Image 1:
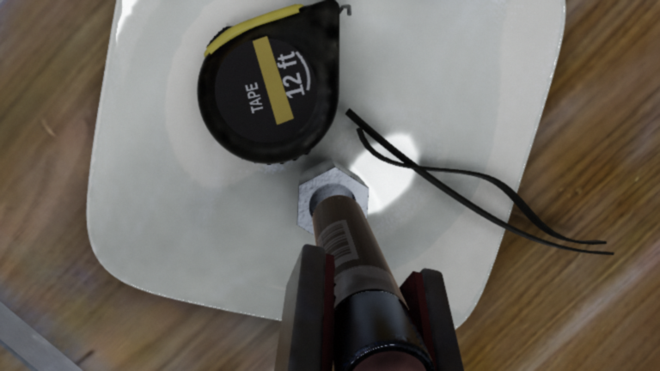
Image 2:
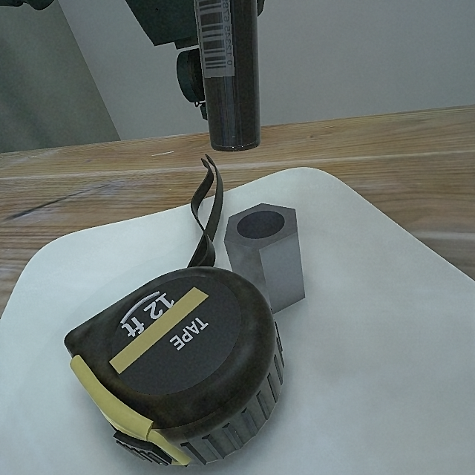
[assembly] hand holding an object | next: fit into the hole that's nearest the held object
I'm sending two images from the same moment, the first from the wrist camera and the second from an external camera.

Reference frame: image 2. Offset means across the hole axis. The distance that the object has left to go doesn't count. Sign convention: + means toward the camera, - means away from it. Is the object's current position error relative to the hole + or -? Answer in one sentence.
The error is +.
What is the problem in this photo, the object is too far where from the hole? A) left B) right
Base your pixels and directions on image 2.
A
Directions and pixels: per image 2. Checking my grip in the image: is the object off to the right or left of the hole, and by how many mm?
Left, 3.3 mm
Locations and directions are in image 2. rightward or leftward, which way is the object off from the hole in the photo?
leftward
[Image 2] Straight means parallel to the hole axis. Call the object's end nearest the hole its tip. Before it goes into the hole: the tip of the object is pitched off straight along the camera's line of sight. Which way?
Toward the lens
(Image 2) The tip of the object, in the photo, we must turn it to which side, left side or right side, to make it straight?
right
